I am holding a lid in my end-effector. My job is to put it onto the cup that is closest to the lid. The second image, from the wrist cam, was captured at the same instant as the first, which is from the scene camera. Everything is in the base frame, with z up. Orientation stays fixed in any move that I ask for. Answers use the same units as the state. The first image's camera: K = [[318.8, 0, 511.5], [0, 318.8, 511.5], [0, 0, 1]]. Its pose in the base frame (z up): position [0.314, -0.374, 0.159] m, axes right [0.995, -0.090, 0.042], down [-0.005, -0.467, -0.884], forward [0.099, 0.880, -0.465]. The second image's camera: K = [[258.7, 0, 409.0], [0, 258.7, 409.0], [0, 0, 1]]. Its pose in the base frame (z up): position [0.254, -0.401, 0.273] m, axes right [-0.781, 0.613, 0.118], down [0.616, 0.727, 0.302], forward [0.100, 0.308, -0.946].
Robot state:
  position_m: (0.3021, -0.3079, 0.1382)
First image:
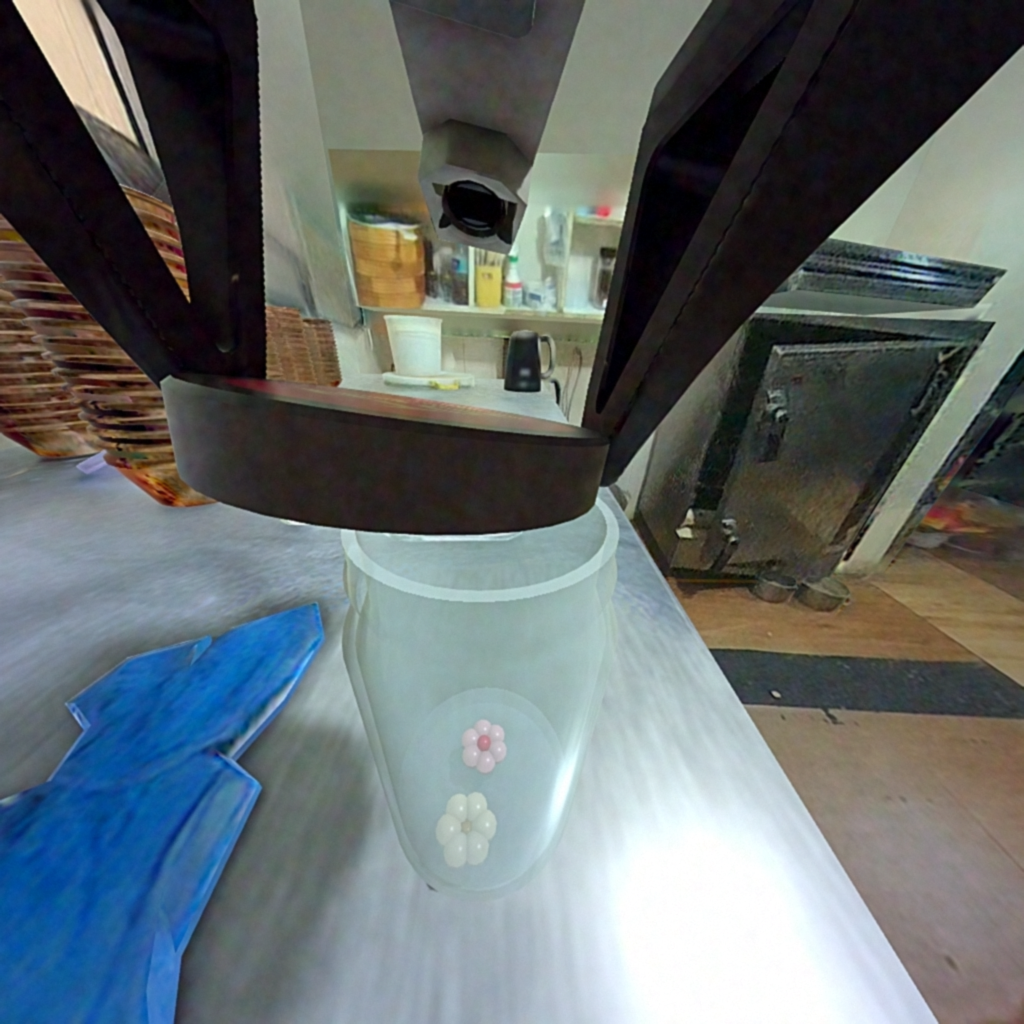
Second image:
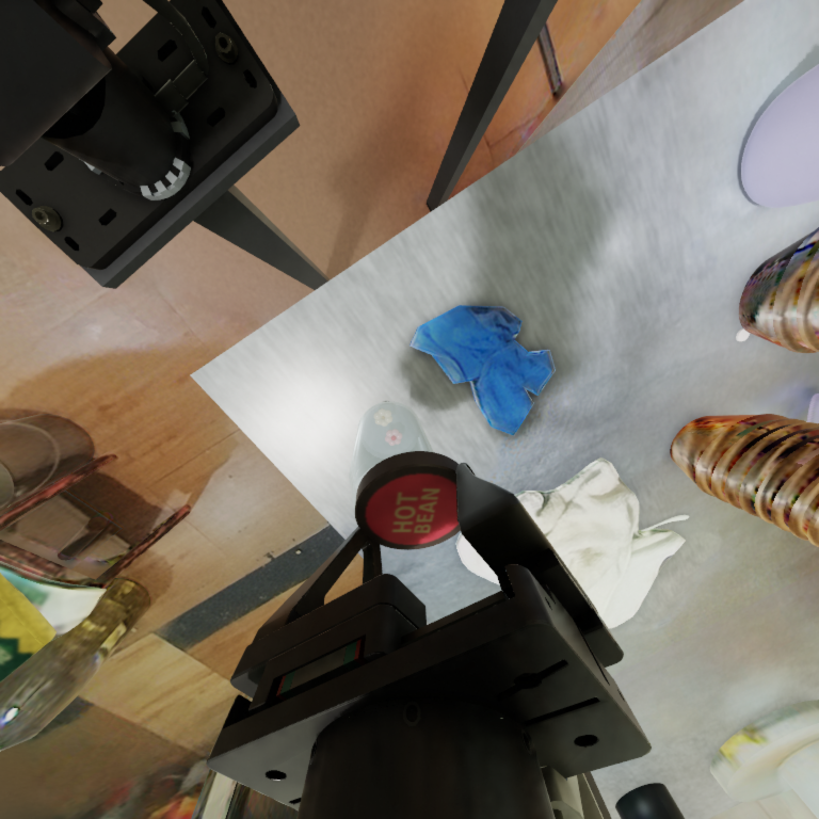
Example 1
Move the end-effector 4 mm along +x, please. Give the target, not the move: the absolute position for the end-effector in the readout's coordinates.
(0.3061, -0.3079, 0.1382)
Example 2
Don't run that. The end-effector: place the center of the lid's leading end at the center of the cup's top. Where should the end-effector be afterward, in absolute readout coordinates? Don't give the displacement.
(0.3150, -0.3069, 0.1269)
